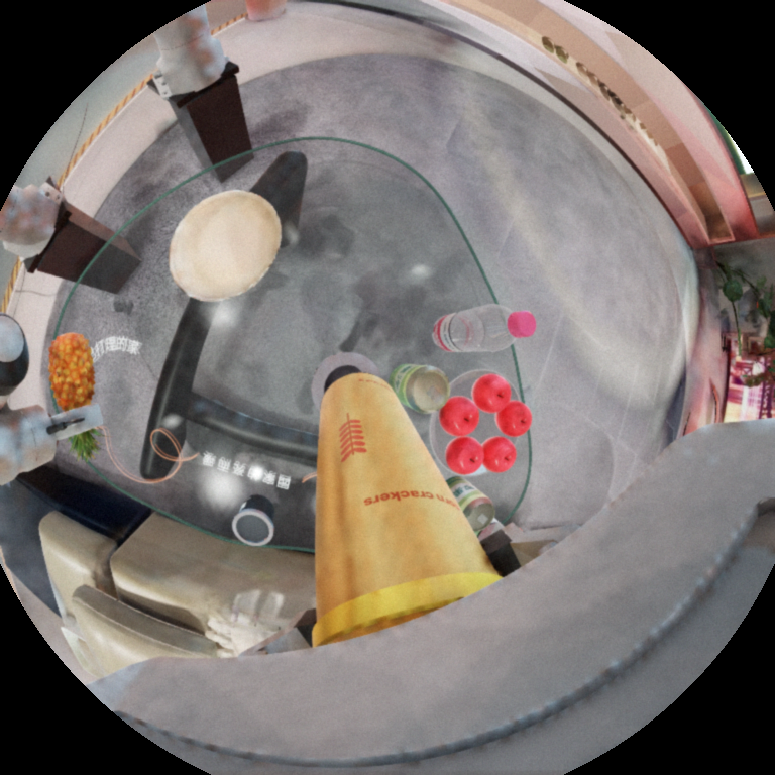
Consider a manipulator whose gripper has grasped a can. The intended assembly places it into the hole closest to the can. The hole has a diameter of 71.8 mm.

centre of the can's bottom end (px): (359, 409)
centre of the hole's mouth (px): (348, 389)
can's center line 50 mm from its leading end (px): (365, 437)
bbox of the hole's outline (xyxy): [324, 365, 371, 413]
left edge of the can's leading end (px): (320, 410)
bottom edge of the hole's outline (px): (348, 413)
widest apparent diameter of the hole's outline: 48 px
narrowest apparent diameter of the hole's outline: 47 px
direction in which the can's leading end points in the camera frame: [-0.18, -0.34, 0.92]
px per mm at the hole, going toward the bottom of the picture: 0.7
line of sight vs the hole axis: 9°
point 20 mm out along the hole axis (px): (349, 391)

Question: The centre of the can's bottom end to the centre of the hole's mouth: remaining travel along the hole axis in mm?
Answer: Hard to tell when looking along the axis: about 167 to 212 mm. A side view would help.
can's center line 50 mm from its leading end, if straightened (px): (370, 422)
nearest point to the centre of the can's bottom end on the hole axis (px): (372, 413)
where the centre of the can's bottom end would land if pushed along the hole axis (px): (340, 387)

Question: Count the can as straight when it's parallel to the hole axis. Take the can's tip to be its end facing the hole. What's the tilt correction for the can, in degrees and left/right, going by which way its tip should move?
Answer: 3° left

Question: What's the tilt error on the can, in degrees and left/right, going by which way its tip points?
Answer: 3° right

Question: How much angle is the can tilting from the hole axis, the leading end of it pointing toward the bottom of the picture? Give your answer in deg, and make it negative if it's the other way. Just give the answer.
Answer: -13

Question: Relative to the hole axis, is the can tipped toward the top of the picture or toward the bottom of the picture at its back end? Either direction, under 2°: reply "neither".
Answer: down

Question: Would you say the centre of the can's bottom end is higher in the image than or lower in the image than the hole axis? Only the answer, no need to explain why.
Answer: higher

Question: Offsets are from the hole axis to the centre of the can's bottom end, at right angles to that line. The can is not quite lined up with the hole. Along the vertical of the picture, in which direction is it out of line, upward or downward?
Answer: Upward
